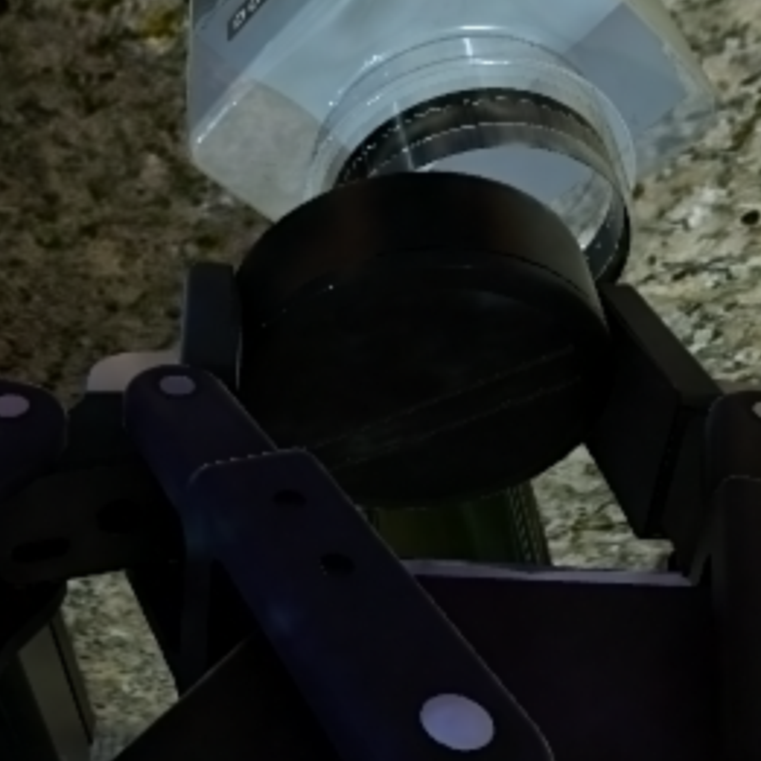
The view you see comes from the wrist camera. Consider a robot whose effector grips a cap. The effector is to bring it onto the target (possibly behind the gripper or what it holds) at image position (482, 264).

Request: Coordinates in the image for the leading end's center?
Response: (403, 308)
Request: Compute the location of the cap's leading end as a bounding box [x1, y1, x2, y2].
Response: [227, 167, 587, 419]
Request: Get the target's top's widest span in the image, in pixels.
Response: 315
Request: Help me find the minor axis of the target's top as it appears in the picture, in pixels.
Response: 220
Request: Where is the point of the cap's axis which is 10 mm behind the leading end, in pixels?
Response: (411, 356)
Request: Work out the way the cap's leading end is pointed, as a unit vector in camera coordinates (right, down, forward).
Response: [0.03, -0.72, 0.69]
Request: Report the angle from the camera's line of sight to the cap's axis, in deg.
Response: 46
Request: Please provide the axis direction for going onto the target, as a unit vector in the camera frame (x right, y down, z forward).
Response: [0.02, -0.71, 0.71]
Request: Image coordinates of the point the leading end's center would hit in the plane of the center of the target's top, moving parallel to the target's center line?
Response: (395, 266)
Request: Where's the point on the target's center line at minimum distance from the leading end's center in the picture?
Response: (493, 306)
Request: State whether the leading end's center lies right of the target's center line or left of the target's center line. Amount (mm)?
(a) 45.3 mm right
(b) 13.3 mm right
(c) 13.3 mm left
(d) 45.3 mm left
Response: c
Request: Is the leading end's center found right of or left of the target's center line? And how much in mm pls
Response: 13.3 mm left
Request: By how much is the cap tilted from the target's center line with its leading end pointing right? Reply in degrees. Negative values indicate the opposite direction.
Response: 1
